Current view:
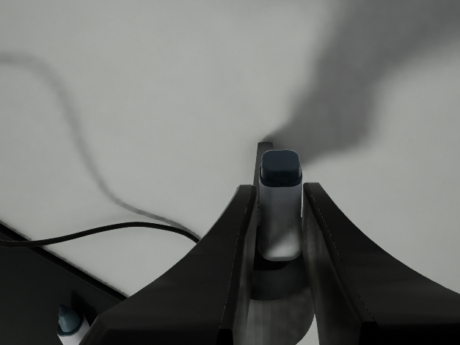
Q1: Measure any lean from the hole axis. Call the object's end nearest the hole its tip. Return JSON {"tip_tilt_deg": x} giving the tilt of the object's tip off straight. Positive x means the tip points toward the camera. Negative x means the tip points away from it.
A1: {"tip_tilt_deg": 2}
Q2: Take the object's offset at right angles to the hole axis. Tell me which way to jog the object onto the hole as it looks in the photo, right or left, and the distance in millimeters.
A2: Left, 5.0 millimeters
